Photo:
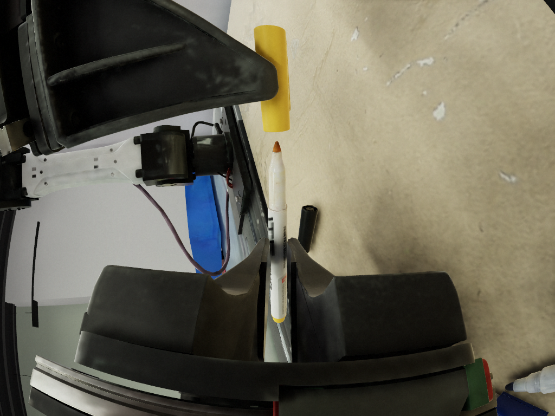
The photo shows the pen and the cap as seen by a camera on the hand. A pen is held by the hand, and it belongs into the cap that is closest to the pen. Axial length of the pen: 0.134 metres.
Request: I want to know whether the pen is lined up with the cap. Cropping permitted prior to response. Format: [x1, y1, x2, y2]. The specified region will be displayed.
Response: [220, 90, 340, 210]
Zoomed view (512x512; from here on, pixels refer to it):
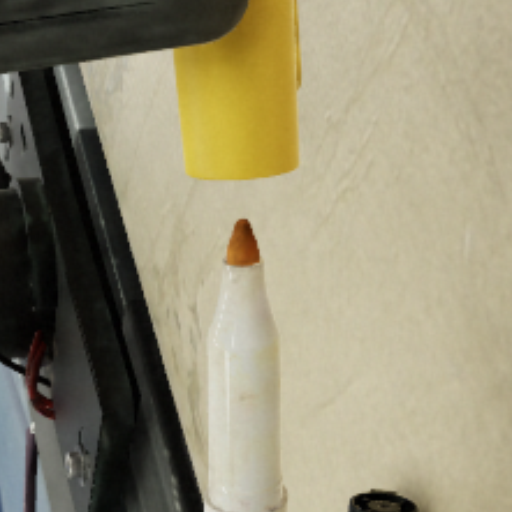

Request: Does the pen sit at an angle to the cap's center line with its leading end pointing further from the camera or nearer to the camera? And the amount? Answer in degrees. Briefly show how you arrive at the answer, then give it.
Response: Leading end at [242, 219]
30 mm back along its center line: [245, 467]
If it were straight, that would be at [262, 478]
The difference has a component of 11.2 px further from the camera
At about 3.92 px/mm, that's 11.2 / 3.92 = 2.9 mm
Its rear end leans asin(2.9 / 30) = 6° that way, so its leading end points nearer to the camera
Final answer: 6 degrees nearer

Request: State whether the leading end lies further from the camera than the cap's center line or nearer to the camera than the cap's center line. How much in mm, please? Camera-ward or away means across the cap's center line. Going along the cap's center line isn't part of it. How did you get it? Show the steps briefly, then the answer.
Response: Leading end at [242, 219], cap at [242, 168]
Gap along the axis ≈ 6.9 mm
Pushed straight in, it lands at [237, 154]
Its miss has a component of 15.0 px further from the camera
Scale that way ≈ 1.91 px/mm
Offset = 15.0 / 1.91 = 7.9 mm
Final answer: 7.9 mm further
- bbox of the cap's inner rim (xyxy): [193, 159, 292, 179]
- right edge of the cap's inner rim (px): [292, 165]
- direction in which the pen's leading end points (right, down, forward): [-0.01, -0.83, -0.55]
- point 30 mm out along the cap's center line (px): [263, 453]
